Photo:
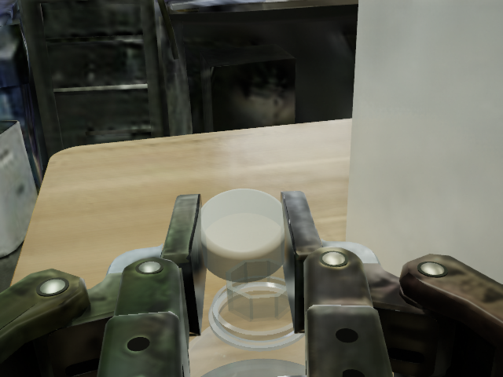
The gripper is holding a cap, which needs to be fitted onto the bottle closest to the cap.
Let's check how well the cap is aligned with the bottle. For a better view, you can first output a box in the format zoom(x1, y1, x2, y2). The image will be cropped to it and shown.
zoom(170, 190, 320, 340)
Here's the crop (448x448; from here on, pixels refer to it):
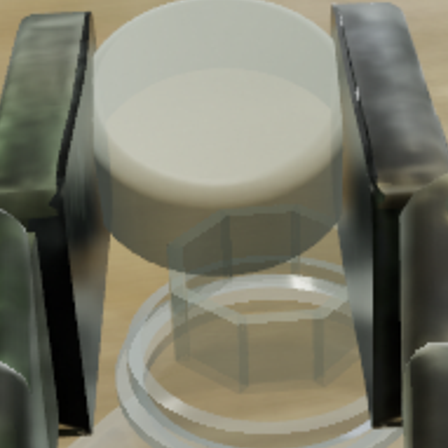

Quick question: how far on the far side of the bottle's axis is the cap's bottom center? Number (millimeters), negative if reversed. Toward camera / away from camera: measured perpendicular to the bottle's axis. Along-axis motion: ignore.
5

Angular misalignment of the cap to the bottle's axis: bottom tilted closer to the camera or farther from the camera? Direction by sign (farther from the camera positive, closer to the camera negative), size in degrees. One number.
19

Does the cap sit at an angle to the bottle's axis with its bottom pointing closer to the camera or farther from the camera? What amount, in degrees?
Farther, 19 deg
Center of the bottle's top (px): (269,260)
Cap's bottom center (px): (221,166)
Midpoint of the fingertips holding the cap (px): (216,92)
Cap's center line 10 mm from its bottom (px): (217,94)
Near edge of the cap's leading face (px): (223,276)
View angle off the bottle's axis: 55 deg
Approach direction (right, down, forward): [0.03, 0.90, 0.43]
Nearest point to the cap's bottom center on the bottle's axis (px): (268,193)
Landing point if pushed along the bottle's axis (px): (223,232)
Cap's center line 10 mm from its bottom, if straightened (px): (217,72)
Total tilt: 19 deg
